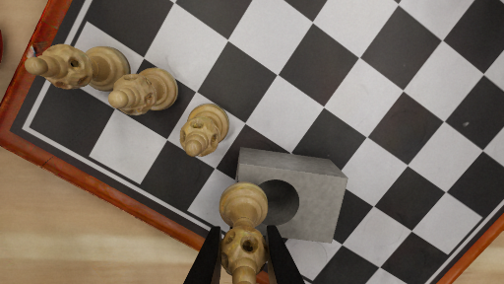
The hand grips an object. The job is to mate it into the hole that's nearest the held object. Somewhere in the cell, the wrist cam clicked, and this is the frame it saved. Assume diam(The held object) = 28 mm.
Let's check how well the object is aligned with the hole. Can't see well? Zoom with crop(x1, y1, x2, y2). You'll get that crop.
crop(140, 114, 310, 284)
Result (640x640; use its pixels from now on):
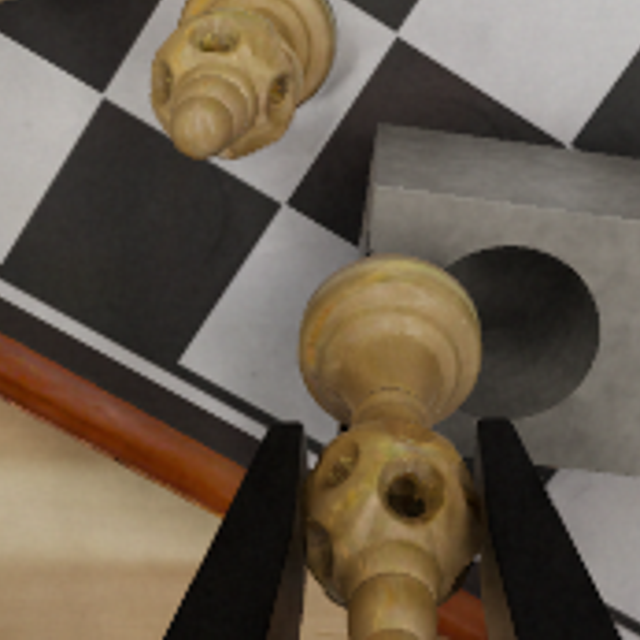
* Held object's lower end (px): [390, 328]
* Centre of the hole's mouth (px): [506, 335]
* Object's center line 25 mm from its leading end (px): [388, 428]
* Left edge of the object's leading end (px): [304, 338]
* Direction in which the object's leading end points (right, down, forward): [-0.02, -0.33, 0.95]
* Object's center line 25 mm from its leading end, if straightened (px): [390, 414]
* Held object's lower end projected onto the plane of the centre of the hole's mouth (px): [390, 317]
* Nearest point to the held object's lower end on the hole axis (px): [508, 346]
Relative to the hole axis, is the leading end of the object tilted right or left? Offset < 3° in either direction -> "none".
none
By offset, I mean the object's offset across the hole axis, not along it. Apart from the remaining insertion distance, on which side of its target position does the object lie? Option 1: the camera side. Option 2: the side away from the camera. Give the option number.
1
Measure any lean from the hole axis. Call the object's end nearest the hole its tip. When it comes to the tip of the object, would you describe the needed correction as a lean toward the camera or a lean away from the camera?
Away
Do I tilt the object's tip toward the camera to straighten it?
No.
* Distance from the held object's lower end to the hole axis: 19.1 mm
